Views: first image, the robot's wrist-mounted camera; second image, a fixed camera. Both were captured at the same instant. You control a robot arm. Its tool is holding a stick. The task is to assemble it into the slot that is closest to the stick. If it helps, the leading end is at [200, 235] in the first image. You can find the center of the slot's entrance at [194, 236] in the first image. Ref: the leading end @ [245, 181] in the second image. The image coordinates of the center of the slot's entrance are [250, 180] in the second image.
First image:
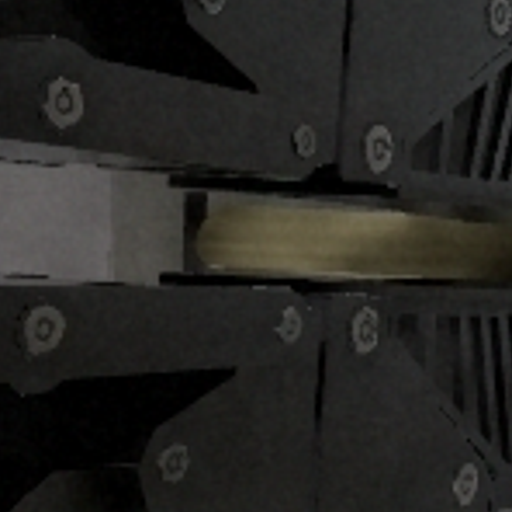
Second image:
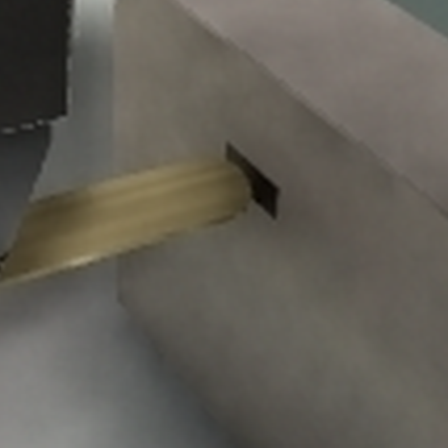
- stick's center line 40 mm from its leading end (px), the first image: [463, 249]
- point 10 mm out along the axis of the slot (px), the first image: [261, 239]
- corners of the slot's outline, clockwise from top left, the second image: [226, 141], [279, 188], [276, 220], [224, 172]
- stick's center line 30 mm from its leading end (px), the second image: [31, 239]
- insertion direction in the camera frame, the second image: [0.78, -0.36, 0.51]
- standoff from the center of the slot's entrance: 1.0 mm
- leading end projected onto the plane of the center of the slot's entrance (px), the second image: [251, 179]
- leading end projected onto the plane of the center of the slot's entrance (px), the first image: [194, 235]

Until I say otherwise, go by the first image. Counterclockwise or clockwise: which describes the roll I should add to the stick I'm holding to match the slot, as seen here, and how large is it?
Counterclockwise, 22°.

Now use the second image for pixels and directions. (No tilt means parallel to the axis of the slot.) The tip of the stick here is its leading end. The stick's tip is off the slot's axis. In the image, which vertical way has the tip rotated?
Down
